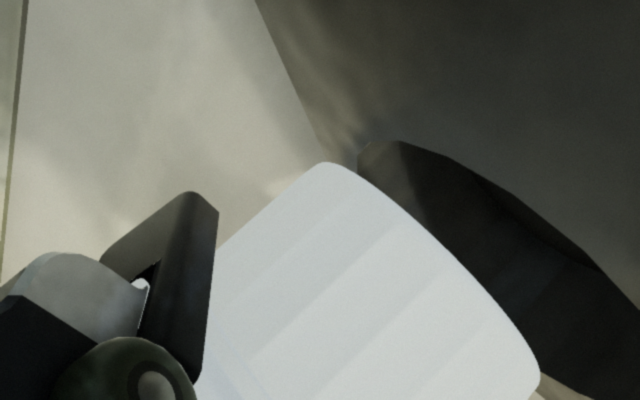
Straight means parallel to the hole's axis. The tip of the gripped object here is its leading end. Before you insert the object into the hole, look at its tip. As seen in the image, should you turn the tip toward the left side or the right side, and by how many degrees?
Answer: The left side, 2 degrees

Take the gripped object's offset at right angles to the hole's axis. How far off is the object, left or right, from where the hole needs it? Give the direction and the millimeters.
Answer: 9.0 mm left

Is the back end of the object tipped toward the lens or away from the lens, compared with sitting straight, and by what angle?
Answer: Away from the lens, 5°

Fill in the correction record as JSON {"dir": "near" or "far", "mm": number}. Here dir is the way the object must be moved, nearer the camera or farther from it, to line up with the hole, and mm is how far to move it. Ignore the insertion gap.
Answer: {"dir": "near", "mm": 11.0}
